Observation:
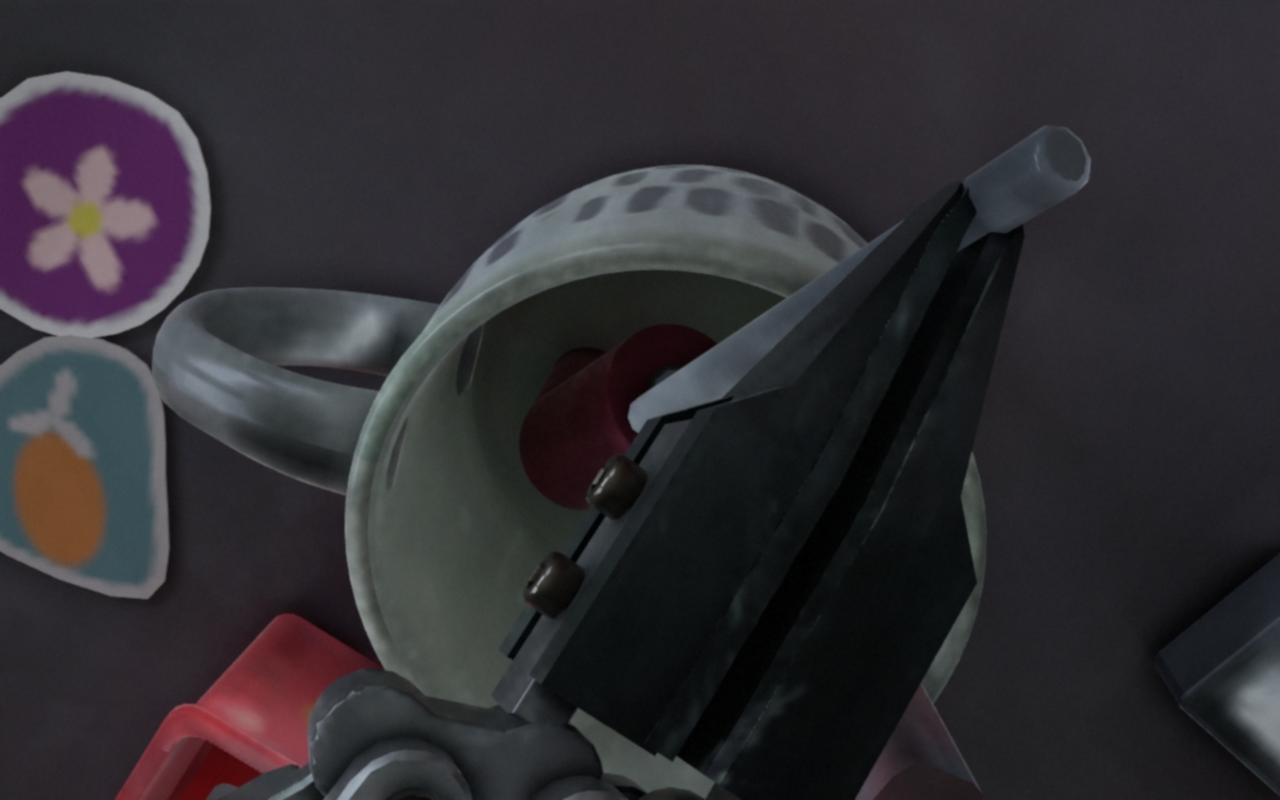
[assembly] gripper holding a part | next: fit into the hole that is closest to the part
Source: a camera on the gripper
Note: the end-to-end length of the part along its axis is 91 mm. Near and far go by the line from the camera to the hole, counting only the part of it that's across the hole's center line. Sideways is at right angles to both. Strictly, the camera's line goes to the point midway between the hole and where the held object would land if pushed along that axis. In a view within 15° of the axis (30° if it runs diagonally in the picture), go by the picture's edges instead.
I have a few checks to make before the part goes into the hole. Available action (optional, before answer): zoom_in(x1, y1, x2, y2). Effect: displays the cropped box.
zoom_in(500, 320, 730, 550)
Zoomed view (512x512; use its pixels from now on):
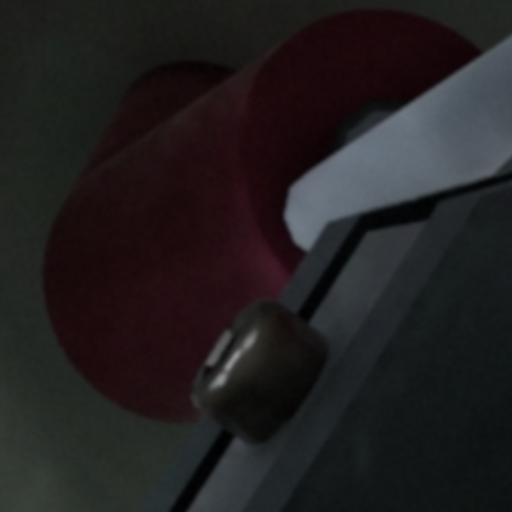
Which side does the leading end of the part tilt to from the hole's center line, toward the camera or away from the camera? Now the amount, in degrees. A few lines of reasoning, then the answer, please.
Leading end at (324, 218)
20 mm back along its center line: (453, 137)
If it were straight, that would be at (453, 151)
The difference has a component of 6.7 px away from the camera
At about 13.92 px/mm, that's 6.7 / 13.92 = 0.5 mm
Its rear end leans asin(0.5 / 20) = 1° that way, so its leading end points toward the camera
So: Toward, 1 degree
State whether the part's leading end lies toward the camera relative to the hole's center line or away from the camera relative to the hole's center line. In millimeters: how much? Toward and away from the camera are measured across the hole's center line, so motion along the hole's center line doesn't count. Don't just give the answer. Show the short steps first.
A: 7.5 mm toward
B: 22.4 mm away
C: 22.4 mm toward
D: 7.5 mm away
Leading end at (324, 218), hole at (397, 169)
Gap along the axis ≈ 1.2 mm
Pushed straight in, it lands at (317, 221)
Its miss has a component of 95.0 px toward the camera
Scale that way ≈ 12.67 px/mm
Offset = 95.0 / 12.67 = 7.5 mm
So: A
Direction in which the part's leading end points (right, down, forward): [-0.40, 0.26, 0.88]
